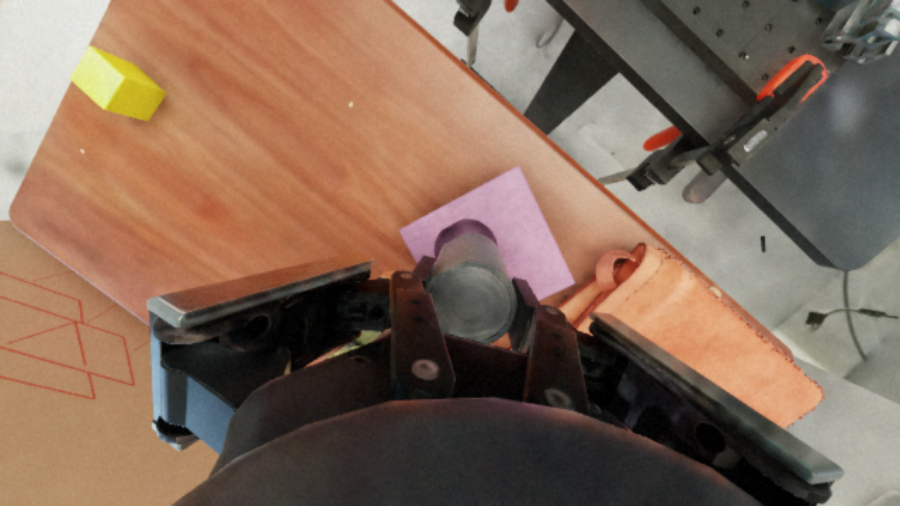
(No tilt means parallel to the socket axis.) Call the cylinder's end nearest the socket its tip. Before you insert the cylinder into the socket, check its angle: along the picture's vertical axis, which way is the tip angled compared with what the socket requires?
Up

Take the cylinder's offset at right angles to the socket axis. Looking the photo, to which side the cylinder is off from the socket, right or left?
Right

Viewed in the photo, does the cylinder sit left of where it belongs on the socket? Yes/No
No

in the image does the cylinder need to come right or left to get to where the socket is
left

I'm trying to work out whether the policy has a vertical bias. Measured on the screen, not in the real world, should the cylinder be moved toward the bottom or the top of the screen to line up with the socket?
Top

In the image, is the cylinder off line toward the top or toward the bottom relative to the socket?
Toward the bottom

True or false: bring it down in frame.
False
